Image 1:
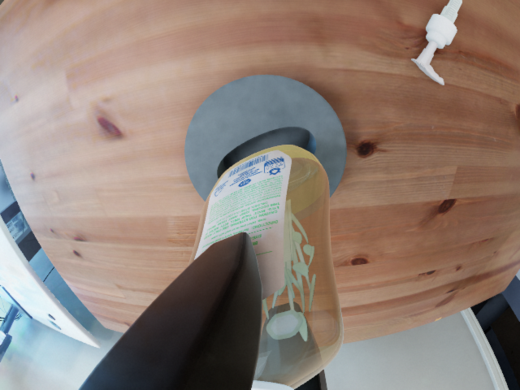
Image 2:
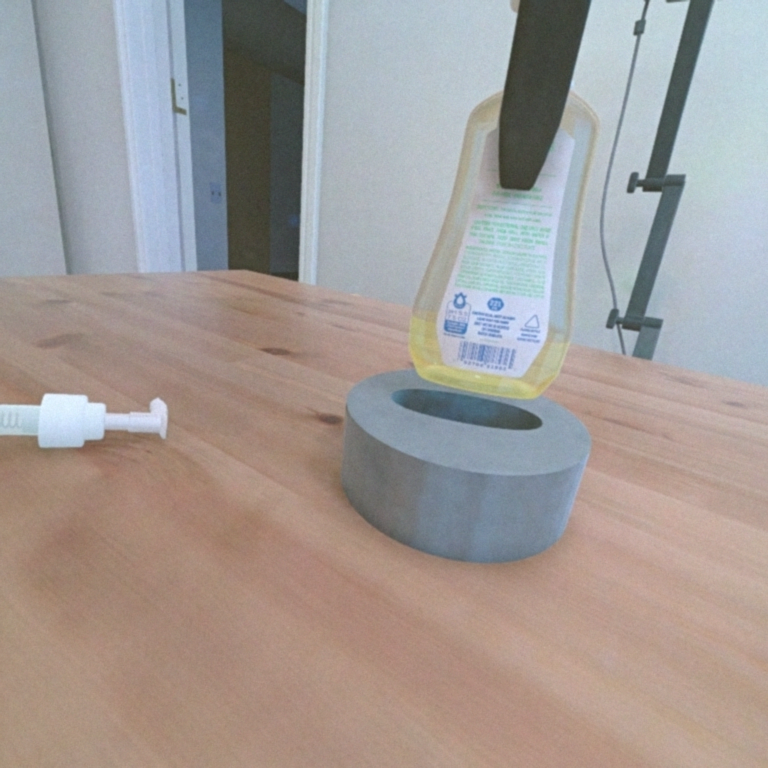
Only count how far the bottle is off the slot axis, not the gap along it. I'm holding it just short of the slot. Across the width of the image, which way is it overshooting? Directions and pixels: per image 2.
To the right.
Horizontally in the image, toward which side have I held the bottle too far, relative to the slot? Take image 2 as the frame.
The right.
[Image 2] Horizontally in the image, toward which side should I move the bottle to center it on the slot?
The left.
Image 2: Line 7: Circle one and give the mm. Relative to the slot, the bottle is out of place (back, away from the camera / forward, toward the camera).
Back, away from the camera, 5.7 mm
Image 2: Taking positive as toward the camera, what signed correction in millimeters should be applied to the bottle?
+5.7 mm
